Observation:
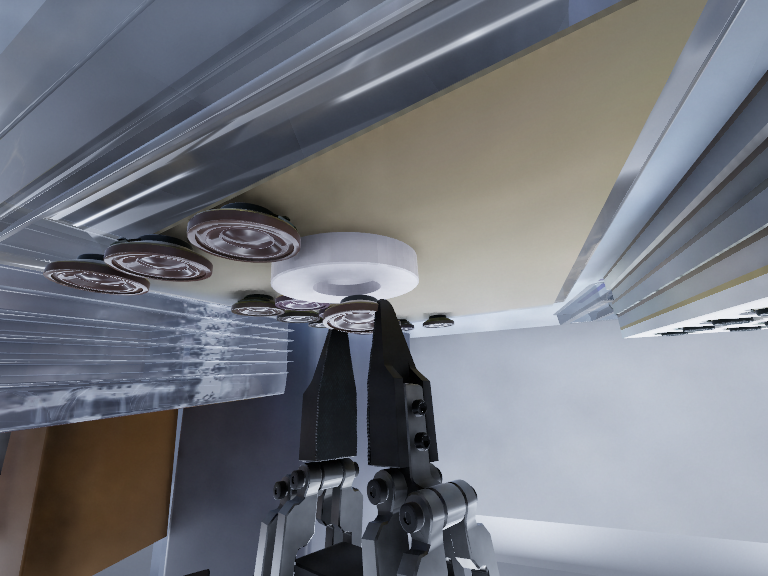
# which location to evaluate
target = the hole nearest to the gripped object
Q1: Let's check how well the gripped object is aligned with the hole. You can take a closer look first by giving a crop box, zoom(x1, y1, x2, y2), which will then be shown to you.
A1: zoom(260, 210, 450, 400)
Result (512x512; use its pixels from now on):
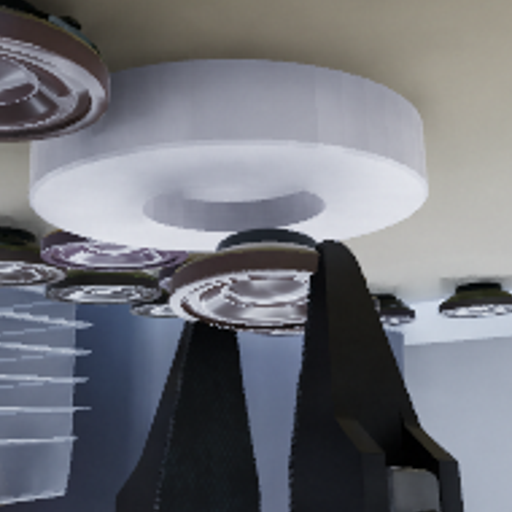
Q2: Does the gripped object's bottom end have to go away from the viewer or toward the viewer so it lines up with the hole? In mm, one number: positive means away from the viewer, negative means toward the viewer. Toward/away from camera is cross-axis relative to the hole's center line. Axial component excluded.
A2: 5.8
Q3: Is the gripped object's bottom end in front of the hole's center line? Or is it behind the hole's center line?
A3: In front
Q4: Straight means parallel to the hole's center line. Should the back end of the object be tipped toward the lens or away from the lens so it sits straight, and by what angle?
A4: Away from the lens, 9°
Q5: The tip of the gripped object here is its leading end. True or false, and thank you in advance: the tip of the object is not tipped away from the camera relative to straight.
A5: False
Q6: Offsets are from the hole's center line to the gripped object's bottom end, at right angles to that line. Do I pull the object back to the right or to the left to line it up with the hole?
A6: left
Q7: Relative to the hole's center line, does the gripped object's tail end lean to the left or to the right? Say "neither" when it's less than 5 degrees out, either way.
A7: neither
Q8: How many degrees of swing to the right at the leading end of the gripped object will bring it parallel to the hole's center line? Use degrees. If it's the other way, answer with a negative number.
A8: -2
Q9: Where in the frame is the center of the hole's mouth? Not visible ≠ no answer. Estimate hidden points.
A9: (234, 210)
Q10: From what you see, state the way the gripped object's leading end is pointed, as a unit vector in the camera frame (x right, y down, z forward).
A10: [-0.04, -0.91, 0.42]
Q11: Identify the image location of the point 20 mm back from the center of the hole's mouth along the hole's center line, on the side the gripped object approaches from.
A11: (237, 320)
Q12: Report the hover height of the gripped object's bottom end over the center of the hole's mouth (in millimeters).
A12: 8.3
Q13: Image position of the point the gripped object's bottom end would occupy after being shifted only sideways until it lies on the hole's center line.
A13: (235, 254)
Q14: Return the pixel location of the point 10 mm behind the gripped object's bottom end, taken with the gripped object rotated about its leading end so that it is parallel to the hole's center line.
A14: (270, 304)
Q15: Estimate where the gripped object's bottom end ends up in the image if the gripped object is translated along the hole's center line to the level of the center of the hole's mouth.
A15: (266, 200)
